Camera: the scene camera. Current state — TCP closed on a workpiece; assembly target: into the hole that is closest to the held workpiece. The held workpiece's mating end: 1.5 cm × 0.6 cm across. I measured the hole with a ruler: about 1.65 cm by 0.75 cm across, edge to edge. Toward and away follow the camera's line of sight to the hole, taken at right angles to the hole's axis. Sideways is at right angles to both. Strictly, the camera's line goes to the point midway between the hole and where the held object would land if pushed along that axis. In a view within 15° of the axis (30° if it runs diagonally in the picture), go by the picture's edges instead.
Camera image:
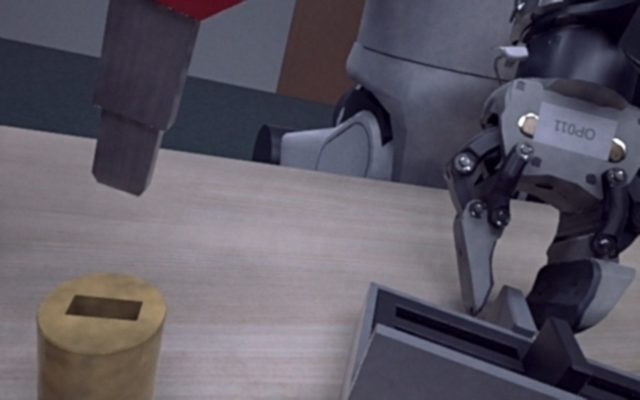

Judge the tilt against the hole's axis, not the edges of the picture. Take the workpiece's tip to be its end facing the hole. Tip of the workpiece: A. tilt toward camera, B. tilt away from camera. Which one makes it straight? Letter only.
A
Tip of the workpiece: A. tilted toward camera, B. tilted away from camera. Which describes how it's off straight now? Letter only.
B
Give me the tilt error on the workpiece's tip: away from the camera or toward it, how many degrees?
Away from the camera, 9°
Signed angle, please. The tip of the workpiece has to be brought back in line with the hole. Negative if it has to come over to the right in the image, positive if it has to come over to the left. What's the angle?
-6°
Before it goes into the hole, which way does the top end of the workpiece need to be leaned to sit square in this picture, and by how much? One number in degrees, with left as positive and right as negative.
6°
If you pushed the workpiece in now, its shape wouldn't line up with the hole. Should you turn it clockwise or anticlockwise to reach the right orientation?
Turn it anticlockwise.
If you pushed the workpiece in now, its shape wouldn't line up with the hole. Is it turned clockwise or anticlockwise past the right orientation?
It's turned clockwise past it.
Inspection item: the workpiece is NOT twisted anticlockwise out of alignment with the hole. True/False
True
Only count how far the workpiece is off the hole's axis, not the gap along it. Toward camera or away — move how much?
3.8 mm toward the camera.
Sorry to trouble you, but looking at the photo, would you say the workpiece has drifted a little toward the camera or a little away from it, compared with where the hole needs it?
away
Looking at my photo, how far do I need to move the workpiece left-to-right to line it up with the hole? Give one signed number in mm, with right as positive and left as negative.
-1.1 mm
